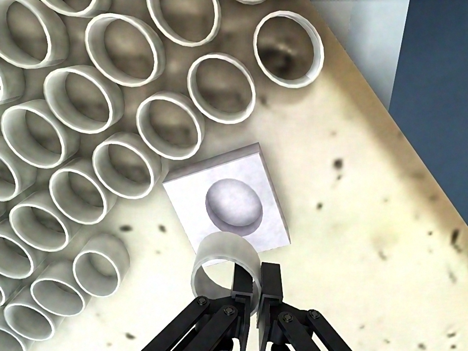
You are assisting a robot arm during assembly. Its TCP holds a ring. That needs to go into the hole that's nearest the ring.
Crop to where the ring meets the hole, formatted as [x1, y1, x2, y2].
[140, 140, 320, 320]
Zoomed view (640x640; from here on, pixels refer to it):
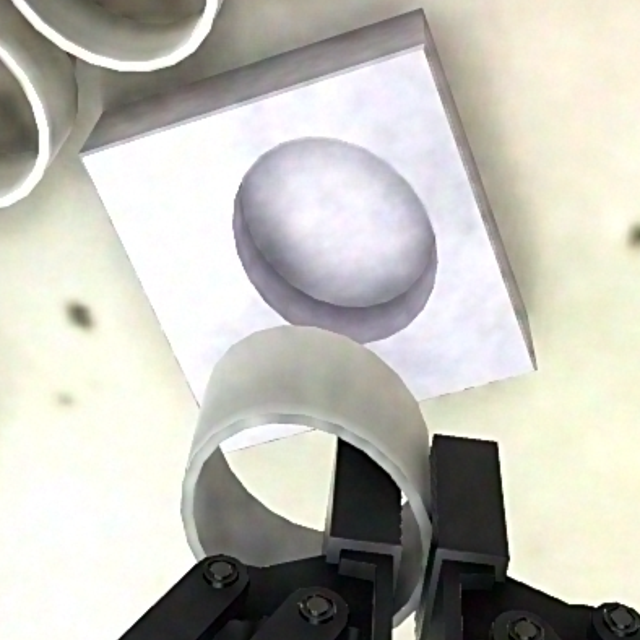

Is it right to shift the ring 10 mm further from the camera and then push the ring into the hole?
No. That move goes the wrong way. Shift the ring 10 mm nearer to the camera. Then guide it straight in.
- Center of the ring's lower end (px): (317, 436)
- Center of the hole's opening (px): (335, 244)
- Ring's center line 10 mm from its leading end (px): (312, 488)
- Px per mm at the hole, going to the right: 6.7
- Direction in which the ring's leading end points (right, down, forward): [0.04, -0.39, 0.92]
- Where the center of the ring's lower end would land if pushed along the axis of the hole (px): (329, 304)
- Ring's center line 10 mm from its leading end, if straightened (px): (312, 488)
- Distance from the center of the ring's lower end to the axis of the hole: 10 mm
